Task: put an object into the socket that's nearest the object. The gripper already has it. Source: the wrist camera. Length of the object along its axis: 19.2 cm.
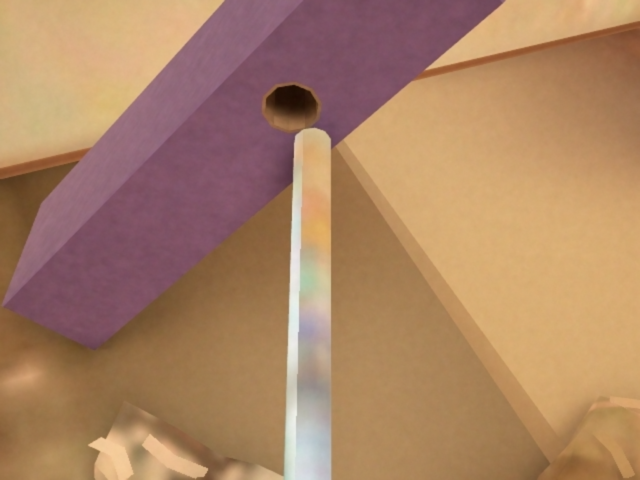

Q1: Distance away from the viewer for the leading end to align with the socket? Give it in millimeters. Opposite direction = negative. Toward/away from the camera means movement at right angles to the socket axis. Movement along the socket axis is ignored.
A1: -4.4
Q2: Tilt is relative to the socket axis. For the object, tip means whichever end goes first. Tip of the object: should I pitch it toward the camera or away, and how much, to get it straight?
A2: Away, 8°
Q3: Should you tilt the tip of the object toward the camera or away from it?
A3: away
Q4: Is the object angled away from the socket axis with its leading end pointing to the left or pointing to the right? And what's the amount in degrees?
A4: Right, 1°
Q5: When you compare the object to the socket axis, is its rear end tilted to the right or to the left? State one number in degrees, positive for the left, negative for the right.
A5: 1
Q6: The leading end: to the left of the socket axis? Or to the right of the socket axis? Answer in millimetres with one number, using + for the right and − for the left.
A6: 3.8
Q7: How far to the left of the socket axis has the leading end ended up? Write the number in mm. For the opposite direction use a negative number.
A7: -3.8
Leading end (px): x=312, y=134
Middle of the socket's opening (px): x=291, y=108
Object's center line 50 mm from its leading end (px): x=308, y=388
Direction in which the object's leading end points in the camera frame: [0.00, -0.79, 0.62]
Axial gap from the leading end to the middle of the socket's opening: 1.9 mm
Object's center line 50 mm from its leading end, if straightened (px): x=316, y=360
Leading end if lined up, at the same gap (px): x=291, y=114
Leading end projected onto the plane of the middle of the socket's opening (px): x=312, y=128
